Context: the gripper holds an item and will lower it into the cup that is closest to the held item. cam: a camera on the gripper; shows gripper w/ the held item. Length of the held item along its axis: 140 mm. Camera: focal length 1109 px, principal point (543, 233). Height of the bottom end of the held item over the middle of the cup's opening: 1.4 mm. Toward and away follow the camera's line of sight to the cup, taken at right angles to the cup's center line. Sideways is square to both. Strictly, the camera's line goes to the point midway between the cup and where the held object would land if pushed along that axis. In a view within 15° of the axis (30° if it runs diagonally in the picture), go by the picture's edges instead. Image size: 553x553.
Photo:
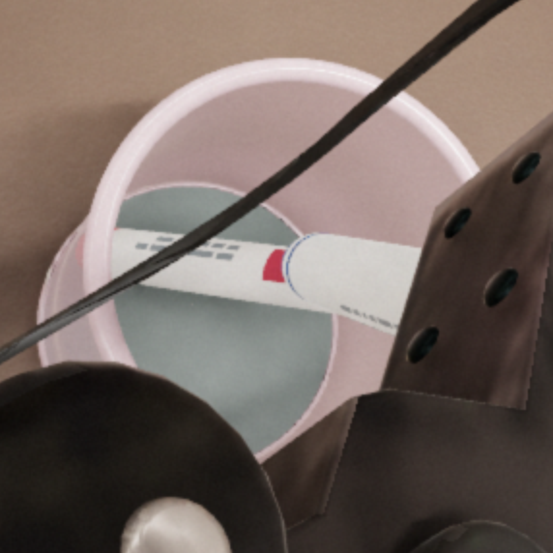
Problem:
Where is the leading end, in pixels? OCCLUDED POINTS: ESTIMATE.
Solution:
(309, 265)
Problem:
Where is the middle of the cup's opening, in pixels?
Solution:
(322, 268)
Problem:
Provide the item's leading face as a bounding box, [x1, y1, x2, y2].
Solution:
[280, 236, 337, 293]
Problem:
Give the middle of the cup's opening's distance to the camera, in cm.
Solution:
22.8 cm
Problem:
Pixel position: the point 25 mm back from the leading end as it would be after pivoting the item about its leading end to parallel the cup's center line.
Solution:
(355, 242)
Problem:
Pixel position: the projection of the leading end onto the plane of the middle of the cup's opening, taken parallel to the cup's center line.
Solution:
(307, 266)
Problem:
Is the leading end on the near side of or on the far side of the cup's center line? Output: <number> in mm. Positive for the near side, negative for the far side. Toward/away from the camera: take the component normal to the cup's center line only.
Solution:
+2.7
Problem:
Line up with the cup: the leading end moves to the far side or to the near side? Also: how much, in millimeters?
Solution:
2.7 mm to the far side
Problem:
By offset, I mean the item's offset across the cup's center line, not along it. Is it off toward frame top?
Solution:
Yes
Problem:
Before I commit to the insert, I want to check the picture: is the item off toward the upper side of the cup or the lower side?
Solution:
It's off toward the upper side in the picture.
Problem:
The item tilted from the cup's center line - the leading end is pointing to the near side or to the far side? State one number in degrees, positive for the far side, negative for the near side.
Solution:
+10
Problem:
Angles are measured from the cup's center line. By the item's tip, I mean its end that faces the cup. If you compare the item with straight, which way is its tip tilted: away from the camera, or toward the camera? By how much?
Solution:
Away from the camera, 10 degrees
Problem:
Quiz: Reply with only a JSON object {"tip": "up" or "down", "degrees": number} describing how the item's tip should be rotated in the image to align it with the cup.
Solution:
{"tip": "down", "degrees": 11}
